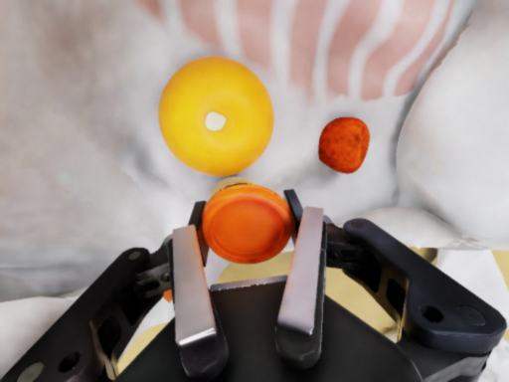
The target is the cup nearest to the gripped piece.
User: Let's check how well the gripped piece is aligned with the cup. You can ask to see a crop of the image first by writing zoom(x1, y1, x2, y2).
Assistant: zoom(160, 160, 320, 320)
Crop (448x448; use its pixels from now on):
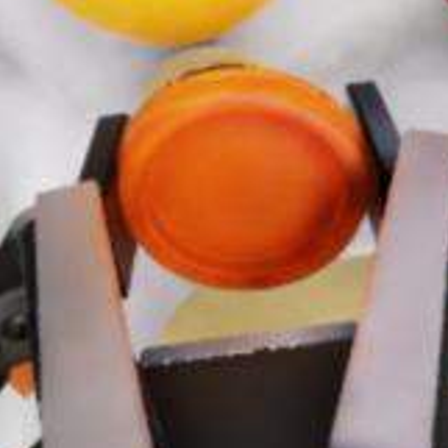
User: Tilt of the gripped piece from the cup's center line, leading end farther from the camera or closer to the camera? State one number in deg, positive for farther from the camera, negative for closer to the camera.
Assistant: -2
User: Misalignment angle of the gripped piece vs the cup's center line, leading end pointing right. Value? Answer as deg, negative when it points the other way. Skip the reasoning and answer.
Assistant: 10
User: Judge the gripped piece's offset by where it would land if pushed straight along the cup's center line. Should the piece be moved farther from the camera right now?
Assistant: Yes
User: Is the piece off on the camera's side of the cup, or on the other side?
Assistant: the camera's side
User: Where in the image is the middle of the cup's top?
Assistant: (227, 146)
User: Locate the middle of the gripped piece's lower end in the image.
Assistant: (244, 176)
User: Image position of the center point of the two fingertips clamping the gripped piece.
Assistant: (242, 130)
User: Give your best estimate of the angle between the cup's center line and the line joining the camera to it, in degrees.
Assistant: 27
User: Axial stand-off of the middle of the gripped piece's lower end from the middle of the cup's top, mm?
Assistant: 24 mm
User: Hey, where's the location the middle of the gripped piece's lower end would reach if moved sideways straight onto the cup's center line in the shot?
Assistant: (243, 196)
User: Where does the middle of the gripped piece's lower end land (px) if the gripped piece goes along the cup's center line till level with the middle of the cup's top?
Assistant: (228, 128)
